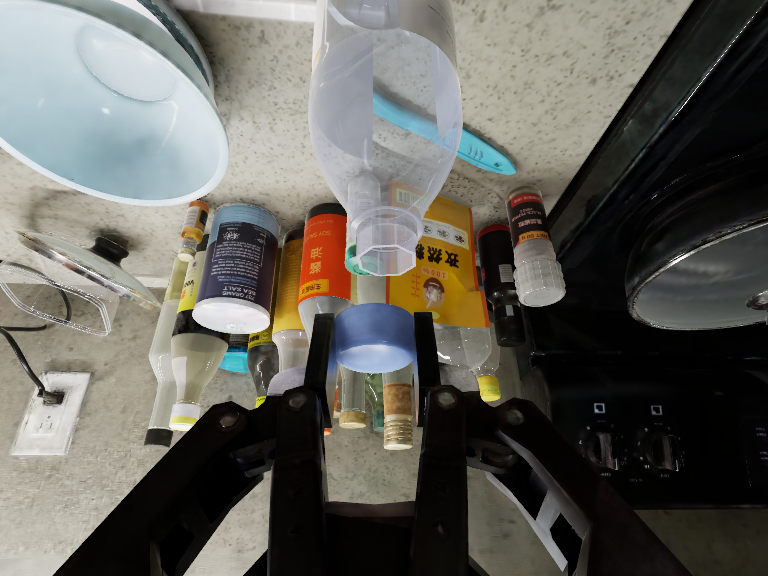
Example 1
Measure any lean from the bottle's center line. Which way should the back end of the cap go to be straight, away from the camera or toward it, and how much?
Away from the camera, 4.8 degrees.

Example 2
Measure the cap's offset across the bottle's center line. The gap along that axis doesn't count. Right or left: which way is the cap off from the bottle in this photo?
It's off to the left.
